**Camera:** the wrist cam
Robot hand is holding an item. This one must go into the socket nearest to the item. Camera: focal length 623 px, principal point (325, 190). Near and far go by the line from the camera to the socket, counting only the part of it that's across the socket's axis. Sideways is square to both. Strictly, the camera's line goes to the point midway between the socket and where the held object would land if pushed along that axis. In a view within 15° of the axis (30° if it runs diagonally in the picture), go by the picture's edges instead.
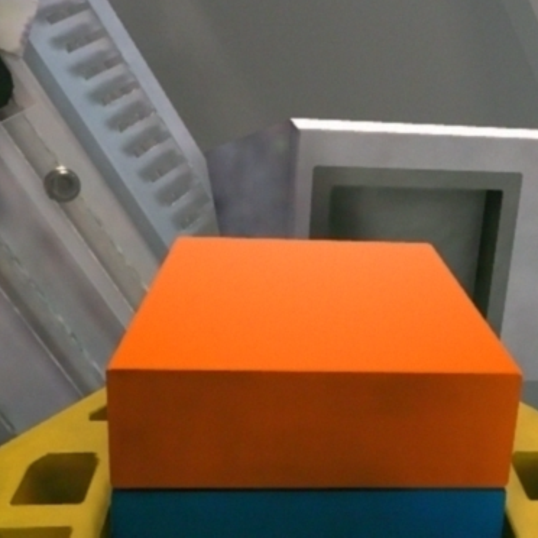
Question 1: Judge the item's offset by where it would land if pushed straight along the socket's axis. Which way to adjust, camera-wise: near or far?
Far.

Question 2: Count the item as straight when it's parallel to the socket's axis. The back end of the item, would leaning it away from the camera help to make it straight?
Yes

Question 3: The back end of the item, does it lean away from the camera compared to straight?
No

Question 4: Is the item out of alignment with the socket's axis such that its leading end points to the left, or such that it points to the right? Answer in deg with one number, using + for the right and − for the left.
+4

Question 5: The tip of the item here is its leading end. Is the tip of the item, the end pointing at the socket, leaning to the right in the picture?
Yes

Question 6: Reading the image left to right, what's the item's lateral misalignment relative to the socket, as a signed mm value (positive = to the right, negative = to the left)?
-37 mm

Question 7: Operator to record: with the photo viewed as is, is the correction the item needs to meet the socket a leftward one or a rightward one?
Rightward

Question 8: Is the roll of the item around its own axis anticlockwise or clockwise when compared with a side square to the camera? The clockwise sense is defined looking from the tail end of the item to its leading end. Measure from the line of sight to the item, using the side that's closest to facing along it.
clockwise
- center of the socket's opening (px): (410, 271)
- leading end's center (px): (300, 354)
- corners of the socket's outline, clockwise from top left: (331, 184), (503, 189), (482, 349), (319, 351)
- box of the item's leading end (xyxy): [176, 235, 431, 460]
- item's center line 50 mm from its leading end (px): (309, 517)
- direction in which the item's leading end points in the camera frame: [-0.06, -0.24, 0.97]
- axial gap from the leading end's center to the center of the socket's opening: 57 mm
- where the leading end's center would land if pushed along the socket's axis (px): (281, 266)
